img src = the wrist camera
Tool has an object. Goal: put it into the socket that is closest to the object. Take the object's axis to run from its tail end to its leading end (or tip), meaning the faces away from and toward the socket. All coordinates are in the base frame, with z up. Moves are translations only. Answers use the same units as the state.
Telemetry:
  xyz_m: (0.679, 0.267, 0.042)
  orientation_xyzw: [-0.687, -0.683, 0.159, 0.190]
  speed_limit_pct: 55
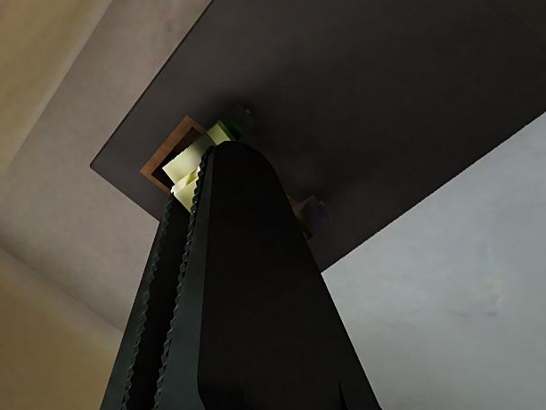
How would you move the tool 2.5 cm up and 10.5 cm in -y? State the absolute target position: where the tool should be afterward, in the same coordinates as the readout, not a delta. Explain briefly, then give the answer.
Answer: Now at (0.679, 0.267, 0.042)
Move by (0.000, -0.105, 0.025)
x: 0.679 + 0.000 = 0.679
y: 0.267 - 0.105 = 0.162
z: 0.042 + 0.025 = 0.067
=> (0.679, 0.162, 0.067)
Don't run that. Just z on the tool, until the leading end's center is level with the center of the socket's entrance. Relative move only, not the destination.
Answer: (0.000, 0.000, -0.002)
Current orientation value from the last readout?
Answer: [-0.687, -0.683, 0.159, 0.190]
